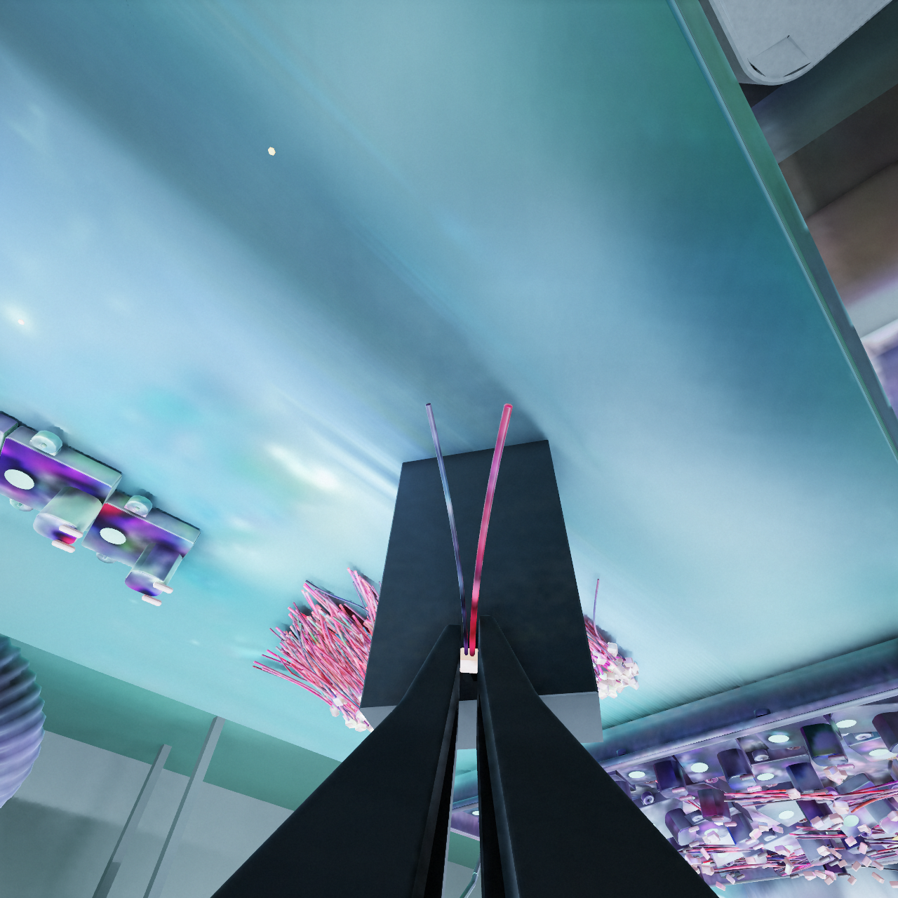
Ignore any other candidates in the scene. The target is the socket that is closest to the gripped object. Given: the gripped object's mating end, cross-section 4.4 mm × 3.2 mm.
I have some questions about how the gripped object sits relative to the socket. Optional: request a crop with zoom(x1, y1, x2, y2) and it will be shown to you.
zoom(410, 580, 530, 700)
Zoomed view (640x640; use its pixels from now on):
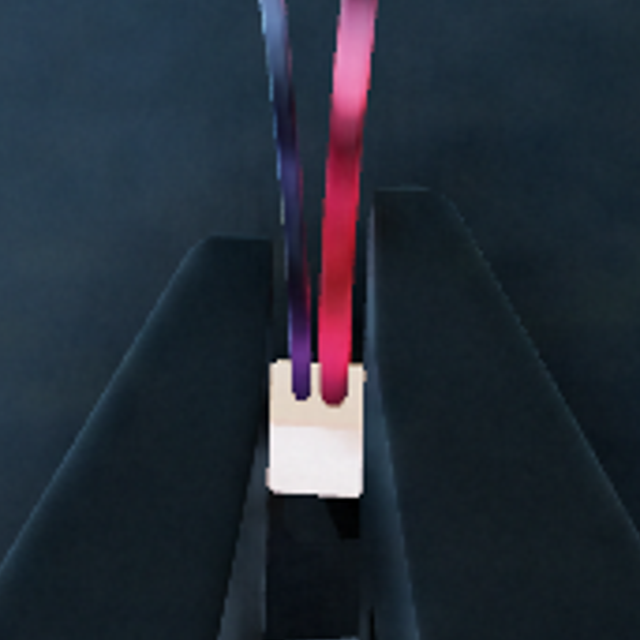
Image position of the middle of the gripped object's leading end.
[317, 463]
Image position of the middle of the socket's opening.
[377, 457]
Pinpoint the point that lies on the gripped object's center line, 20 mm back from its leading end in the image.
[321, 200]
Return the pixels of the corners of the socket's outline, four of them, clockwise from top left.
[285, 389], [468, 373], [474, 530], [283, 544]
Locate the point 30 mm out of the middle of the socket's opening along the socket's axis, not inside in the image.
[223, 53]
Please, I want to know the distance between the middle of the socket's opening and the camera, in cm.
12.6 cm
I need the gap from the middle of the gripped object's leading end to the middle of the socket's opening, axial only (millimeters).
1.0
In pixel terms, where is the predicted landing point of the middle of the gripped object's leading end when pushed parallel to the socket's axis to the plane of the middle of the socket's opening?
[322, 475]
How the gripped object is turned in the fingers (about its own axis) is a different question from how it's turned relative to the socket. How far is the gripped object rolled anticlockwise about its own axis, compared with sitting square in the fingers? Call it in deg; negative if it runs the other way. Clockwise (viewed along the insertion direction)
-1
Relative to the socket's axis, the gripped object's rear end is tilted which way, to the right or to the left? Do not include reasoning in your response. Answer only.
Right
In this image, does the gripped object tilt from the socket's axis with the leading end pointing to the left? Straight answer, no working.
Yes
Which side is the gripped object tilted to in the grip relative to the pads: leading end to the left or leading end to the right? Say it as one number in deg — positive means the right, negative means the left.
0
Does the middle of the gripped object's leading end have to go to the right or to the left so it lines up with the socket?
Right
